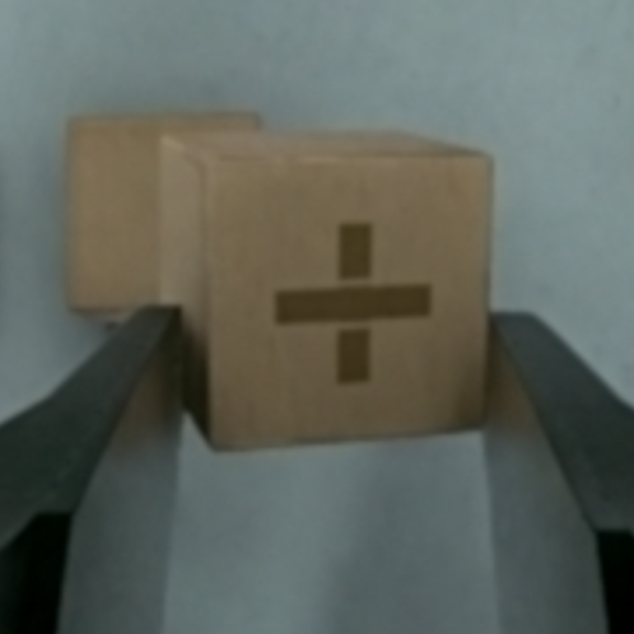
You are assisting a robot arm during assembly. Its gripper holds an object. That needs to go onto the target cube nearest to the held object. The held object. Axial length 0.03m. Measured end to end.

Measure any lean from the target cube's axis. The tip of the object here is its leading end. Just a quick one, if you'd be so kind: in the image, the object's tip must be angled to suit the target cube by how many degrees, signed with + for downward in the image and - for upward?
+16°
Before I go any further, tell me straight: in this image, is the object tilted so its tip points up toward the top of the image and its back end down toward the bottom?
Yes
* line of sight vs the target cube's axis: 9 deg
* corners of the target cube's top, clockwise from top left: (64, 114), (261, 110), (264, 308), (64, 312)
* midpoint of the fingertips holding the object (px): (326, 333)
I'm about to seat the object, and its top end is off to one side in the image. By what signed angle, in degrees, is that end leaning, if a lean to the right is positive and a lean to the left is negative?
14°
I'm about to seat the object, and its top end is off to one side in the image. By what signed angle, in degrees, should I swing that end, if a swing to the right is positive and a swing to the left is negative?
-14°
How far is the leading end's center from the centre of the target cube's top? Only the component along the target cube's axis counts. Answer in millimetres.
Can't tell exactly from nearly end-on: probably 32 to 54 mm. A look from the side would help.
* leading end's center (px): (281, 252)
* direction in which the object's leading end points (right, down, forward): [-0.32, -0.17, 0.93]
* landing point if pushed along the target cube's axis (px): (278, 283)
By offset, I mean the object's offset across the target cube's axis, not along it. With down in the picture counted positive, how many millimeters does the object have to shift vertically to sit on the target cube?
-10.9 mm
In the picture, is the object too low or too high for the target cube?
It's too low in the picture.
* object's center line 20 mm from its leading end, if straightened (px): (283, 232)
